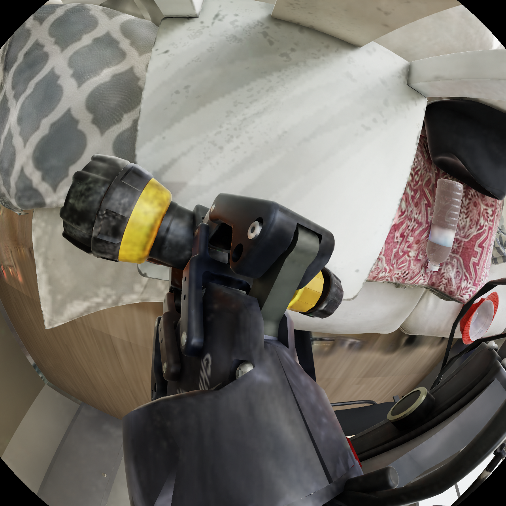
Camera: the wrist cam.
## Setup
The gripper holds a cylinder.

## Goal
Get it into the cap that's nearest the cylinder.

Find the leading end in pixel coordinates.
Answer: (305, 288)
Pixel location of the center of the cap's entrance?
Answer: (311, 288)
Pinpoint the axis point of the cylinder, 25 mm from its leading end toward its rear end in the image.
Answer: (284, 280)
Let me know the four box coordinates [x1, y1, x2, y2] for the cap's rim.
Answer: [293, 267, 329, 311]
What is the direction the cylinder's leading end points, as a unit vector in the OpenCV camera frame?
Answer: [0.84, 0.36, 0.41]
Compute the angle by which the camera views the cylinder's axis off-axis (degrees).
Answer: 50
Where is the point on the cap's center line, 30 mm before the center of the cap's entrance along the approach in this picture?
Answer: (289, 276)
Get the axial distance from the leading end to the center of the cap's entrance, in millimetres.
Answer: 13.6
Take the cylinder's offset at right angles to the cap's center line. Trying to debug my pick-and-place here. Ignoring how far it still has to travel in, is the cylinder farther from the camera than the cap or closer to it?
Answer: Closer
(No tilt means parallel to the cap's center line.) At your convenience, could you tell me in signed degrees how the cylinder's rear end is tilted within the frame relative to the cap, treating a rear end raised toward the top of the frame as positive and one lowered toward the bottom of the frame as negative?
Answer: -7°
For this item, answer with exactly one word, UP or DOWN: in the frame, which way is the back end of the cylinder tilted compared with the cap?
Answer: DOWN
